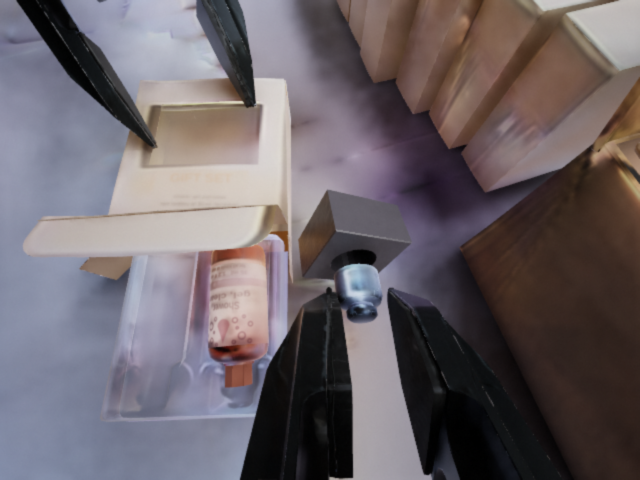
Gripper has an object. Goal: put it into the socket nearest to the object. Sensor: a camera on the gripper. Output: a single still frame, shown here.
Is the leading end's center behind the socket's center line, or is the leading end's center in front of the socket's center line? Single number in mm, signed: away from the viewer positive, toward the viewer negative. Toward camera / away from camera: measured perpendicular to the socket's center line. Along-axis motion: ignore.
-1
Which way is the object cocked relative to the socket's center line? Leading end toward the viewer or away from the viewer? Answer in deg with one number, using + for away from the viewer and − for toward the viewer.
3
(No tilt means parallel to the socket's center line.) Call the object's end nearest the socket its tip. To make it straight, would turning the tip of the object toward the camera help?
Yes
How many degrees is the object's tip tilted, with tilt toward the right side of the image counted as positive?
4°
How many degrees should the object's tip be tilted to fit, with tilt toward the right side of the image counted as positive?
-4°
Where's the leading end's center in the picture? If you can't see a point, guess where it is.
(355, 274)
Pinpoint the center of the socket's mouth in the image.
(353, 262)
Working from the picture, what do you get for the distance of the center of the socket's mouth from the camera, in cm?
11.6 cm
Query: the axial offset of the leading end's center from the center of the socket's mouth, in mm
6 mm
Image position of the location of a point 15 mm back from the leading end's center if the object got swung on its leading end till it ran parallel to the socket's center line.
(364, 310)
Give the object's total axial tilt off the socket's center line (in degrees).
5°
